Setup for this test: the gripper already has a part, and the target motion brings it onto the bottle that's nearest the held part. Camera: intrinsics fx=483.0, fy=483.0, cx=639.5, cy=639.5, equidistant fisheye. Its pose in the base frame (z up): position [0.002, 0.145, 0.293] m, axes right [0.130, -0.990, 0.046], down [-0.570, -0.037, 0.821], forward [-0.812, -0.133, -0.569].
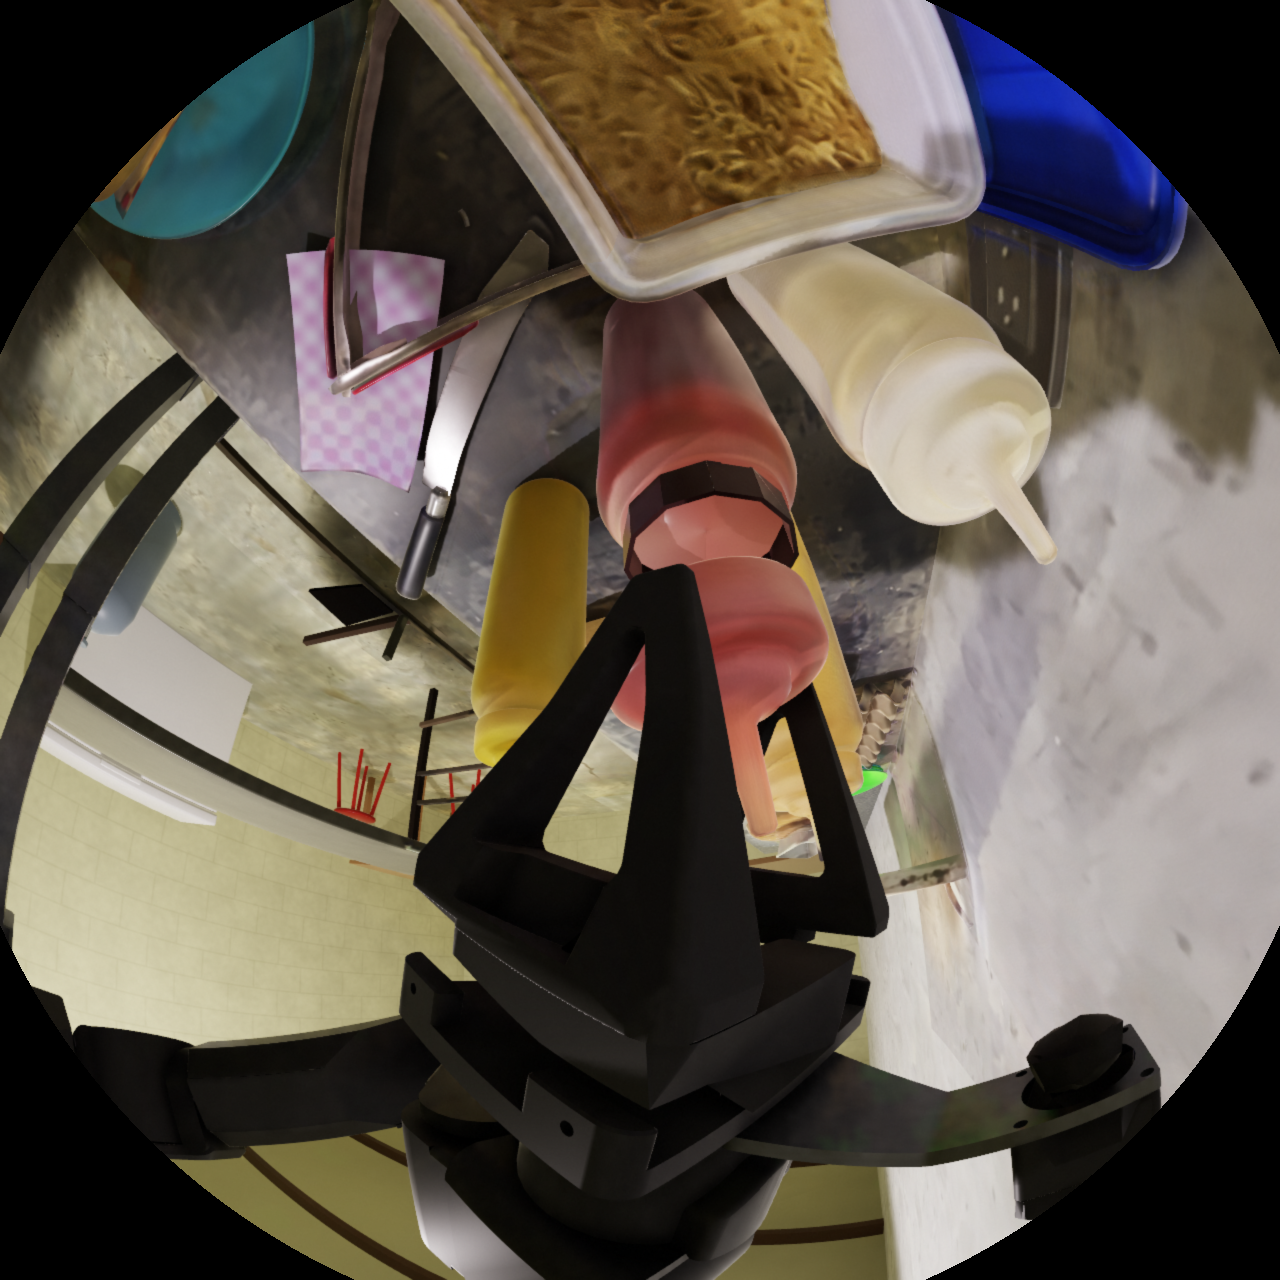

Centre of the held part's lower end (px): [705, 631]
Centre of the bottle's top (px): [713, 561]
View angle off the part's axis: 54°
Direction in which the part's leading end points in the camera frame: [-0.15, -0.78, 0.60]
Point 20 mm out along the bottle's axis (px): [724, 618]
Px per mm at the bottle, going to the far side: 2.4
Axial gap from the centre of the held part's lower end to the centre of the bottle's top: 21.4 mm
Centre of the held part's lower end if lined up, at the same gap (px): [725, 622]
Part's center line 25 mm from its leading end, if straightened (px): [718, 718]
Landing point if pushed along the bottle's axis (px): [696, 570]
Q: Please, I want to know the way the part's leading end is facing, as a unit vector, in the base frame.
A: [-0.06, 0.10, -0.99]
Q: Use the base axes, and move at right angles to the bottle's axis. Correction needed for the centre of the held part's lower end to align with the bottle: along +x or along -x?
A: +x
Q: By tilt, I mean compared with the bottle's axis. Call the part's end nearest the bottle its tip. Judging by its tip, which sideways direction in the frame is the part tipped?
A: Left
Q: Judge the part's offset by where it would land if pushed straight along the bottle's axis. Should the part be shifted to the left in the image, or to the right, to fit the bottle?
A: It should be shifted to the right.
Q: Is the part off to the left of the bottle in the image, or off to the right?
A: It's off to the left.
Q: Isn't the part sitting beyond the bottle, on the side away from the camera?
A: Yes
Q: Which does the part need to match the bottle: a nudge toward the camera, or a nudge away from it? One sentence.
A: It needs a nudge toward the camera.
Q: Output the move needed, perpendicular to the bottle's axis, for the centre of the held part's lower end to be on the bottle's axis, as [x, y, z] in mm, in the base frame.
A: [4.1, -4.2, 0.0]
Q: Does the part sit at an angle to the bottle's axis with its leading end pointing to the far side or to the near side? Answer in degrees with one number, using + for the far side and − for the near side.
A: 1
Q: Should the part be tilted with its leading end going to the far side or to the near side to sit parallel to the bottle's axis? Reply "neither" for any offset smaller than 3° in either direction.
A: neither
